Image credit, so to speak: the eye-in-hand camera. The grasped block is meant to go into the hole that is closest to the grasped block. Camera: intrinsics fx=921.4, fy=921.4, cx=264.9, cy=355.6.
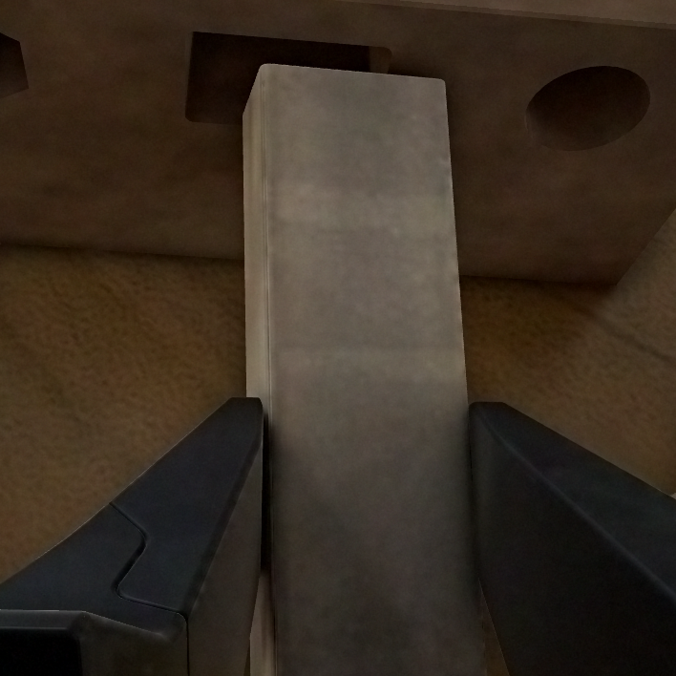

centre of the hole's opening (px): (283, 86)
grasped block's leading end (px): (340, 98)
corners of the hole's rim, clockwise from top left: (185, 30), (394, 48), (370, 135), (184, 121)
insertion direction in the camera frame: [0.03, -0.88, 0.47]
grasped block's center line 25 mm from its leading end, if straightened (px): (342, 253)
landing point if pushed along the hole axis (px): (340, 82)
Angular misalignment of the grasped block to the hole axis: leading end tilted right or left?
left
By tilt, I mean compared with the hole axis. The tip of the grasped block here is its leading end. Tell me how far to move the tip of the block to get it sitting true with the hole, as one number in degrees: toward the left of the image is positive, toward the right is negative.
-2°
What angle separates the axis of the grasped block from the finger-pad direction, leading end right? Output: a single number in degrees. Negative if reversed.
-2
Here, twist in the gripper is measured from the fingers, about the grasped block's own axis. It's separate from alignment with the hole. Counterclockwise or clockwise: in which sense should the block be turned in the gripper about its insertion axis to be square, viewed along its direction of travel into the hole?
Counterclockwise
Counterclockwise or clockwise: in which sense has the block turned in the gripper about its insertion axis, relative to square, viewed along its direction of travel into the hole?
Clockwise
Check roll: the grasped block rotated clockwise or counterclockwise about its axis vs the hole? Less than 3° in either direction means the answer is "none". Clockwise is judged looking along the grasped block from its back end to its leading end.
clockwise
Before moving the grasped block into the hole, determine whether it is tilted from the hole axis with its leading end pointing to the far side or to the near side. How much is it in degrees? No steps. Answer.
15° to the near side
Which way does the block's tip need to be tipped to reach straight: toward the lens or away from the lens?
Away from the lens, by 15°.
